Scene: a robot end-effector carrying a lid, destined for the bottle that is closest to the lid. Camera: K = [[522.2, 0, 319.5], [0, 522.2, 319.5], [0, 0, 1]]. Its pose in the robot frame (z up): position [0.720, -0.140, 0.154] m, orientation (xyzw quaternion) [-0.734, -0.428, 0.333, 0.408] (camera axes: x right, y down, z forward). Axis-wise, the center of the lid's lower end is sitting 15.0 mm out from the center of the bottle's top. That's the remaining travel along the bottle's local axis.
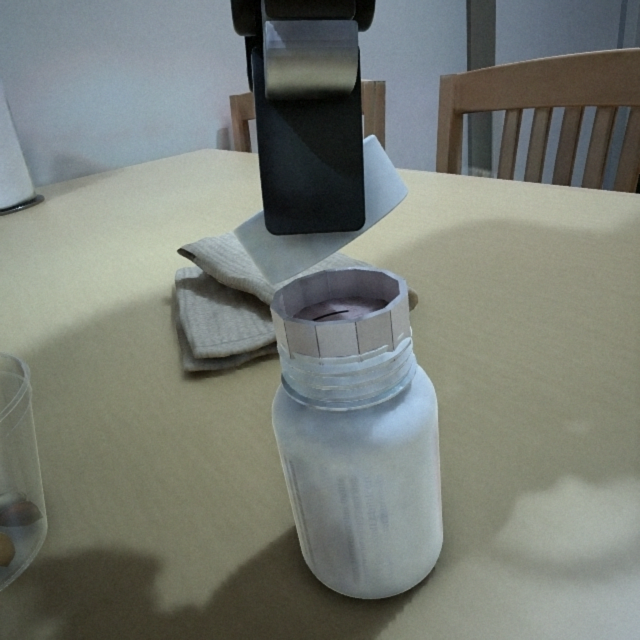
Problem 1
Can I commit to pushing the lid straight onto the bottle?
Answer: No. Tilt the lid's tail end 25° to the right and 10° toward the viewer, pivoting on its bottom. Shift the lid 1.5 mm to the left and 2.3 mm toward the viewer. Then guide it straight on.

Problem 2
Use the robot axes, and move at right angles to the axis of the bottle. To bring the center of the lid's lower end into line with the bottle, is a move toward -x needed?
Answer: no

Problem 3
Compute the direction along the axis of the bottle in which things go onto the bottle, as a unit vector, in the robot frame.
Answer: [0.00, 0.00, -1.00]

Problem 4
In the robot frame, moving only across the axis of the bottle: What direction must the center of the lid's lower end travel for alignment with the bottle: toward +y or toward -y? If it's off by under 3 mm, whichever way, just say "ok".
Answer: ok
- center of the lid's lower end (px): x=336, y=237
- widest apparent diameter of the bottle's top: 139 px
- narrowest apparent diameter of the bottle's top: 56 px
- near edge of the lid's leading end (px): x=332, y=254
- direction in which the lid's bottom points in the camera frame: [0.55, 0.80, 0.24]
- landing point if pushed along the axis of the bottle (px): x=343, y=288
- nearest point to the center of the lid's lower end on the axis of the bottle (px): x=331, y=240
